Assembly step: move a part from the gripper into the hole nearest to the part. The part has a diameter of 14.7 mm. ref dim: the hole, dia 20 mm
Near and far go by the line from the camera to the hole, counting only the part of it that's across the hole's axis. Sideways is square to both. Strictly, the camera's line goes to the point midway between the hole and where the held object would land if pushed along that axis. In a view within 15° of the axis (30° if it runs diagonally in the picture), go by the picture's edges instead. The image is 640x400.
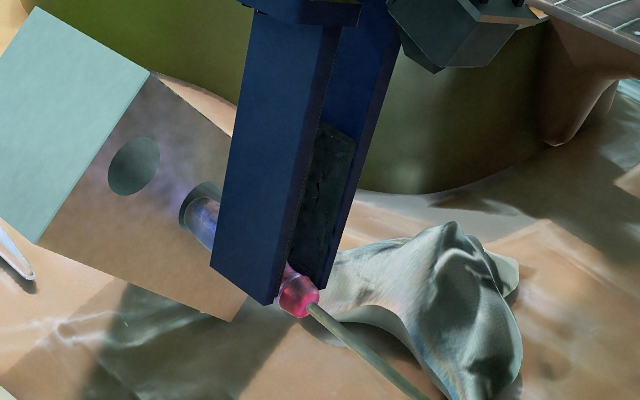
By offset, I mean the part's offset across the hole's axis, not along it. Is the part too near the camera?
Yes
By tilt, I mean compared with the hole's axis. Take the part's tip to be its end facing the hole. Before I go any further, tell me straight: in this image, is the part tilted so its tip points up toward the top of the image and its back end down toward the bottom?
Yes
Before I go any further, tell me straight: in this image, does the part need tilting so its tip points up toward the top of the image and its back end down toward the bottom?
No
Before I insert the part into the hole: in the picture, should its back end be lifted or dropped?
Lifted
